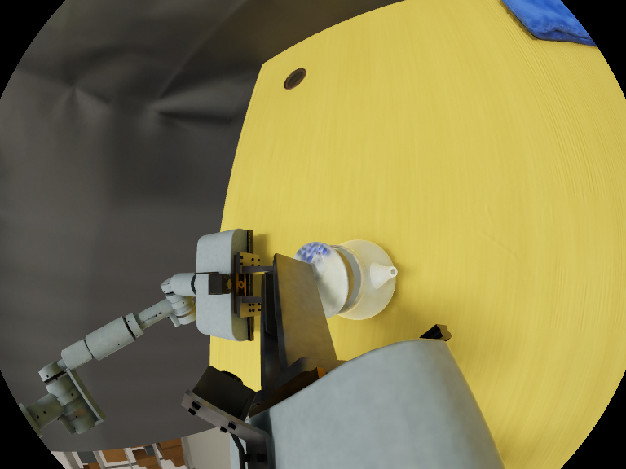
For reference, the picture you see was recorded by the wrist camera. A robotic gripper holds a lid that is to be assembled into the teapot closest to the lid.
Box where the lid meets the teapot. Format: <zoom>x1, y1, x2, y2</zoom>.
<zoom>280, 230, 400, 350</zoom>
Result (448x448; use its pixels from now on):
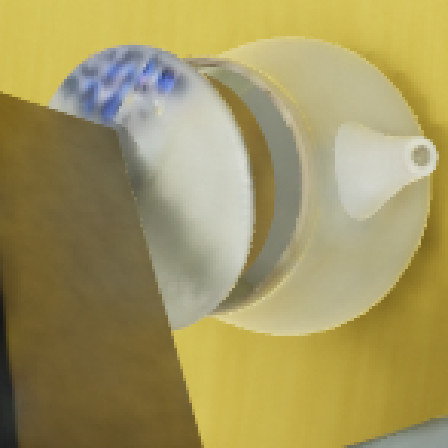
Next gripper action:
Tilt the lid's tail end 7° toward the top of the picture and 7° to the near side, pivoting on its leading end. Shift the lid 0.26 cm to the far side. Then guide it straight in.
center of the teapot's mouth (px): (188, 185)
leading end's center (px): (180, 182)
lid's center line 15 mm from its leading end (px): (135, 190)
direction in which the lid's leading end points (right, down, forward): [0.69, 0.03, 0.73]
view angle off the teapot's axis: 33°
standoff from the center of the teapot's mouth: 0.75 cm
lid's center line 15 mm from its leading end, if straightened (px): (141, 182)
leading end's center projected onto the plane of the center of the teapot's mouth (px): (197, 183)
